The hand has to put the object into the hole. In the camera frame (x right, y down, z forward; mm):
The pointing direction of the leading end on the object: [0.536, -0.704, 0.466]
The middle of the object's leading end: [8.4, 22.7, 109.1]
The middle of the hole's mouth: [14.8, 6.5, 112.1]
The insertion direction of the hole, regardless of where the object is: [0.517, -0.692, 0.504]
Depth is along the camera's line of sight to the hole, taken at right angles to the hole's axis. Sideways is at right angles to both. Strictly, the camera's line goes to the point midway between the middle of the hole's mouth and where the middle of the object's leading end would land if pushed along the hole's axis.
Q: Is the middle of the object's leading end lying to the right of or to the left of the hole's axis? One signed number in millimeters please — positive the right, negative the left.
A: +3.5
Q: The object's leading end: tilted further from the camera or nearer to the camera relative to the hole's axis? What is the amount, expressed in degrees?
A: nearer, 2°
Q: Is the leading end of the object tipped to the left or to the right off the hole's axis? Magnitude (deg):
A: right, 1°
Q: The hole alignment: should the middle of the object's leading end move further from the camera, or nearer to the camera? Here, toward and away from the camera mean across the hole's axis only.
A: nearer
